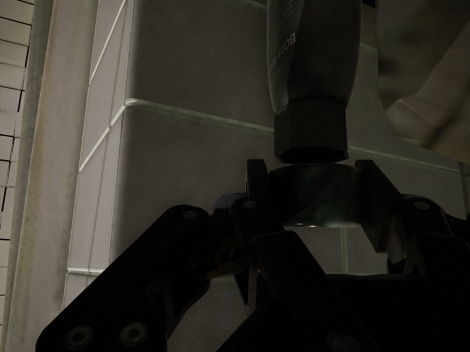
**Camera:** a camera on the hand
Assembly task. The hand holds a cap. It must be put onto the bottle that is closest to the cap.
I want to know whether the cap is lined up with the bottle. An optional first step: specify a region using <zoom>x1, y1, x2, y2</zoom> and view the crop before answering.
<zoom>240, 120, 390, 270</zoom>
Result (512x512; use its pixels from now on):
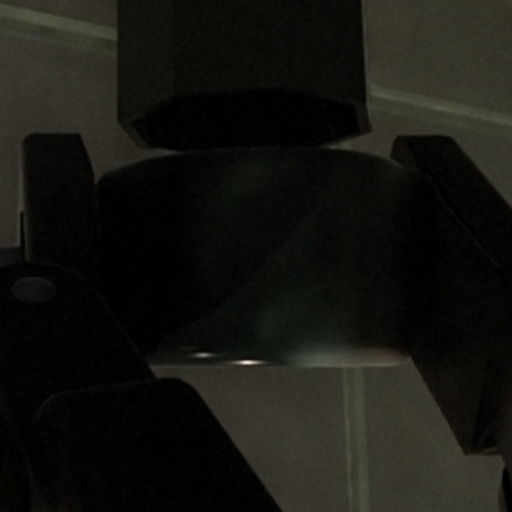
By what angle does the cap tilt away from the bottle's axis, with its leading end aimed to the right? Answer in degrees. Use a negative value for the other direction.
0
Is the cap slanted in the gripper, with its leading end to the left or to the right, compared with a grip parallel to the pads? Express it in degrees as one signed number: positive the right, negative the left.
-1
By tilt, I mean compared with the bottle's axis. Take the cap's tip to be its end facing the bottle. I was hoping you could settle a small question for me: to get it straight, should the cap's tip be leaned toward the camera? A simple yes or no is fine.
No
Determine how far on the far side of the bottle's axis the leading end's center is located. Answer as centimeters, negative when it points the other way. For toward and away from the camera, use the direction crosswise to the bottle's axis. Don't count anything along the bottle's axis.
-0.55
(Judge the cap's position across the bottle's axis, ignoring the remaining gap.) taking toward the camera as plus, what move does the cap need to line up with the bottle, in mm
-5.5 mm
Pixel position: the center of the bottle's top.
[247, 127]
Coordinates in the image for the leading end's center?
[247, 167]
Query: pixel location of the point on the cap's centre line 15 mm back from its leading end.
[251, 295]
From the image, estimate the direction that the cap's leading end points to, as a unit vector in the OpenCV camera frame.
[0.00, -0.99, 0.11]
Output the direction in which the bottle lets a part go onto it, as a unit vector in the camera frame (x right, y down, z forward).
[0.02, -0.97, 0.24]
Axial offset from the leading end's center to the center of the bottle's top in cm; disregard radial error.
0.65 cm
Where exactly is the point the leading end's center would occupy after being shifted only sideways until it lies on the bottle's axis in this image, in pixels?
[248, 178]
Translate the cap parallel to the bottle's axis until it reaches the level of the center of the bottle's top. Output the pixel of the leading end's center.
[246, 114]
